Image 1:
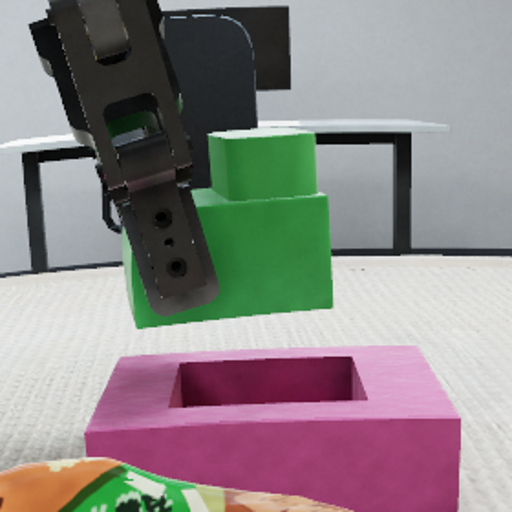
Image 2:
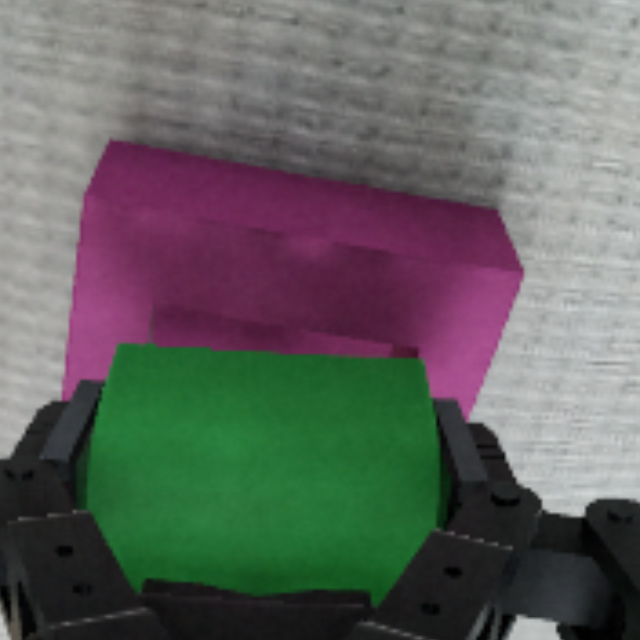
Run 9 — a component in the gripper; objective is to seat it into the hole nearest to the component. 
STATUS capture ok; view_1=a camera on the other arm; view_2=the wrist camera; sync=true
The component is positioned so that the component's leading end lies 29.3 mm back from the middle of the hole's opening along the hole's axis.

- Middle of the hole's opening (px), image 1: (267, 379)
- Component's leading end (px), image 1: (223, 300)
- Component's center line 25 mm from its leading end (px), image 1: (217, 230)
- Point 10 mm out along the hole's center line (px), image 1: (266, 352)
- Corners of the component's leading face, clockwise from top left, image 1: (126, 296), (298, 278), (334, 308), (136, 329)
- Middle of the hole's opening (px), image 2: (262, 428)
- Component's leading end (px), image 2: (263, 467)
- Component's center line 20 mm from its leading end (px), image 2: (259, 529)
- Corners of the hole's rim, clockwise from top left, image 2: (153, 303), (420, 349), (354, 529), (122, 491)
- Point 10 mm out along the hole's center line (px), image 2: (260, 454)
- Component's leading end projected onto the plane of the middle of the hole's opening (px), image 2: (267, 387)
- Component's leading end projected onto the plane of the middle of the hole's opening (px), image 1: (227, 382)

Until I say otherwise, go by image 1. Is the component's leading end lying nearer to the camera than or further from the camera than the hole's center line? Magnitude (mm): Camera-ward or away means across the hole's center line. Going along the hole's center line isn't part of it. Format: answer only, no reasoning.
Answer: 1.2 mm nearer

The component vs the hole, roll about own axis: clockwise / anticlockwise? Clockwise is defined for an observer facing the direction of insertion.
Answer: Anticlockwise

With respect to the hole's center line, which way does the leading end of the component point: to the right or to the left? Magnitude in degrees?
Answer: 2° right

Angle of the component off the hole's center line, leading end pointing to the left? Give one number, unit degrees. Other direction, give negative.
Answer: -2

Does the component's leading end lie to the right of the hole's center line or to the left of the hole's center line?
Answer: Left

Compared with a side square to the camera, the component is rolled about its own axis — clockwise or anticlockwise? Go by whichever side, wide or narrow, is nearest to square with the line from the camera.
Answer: Anticlockwise
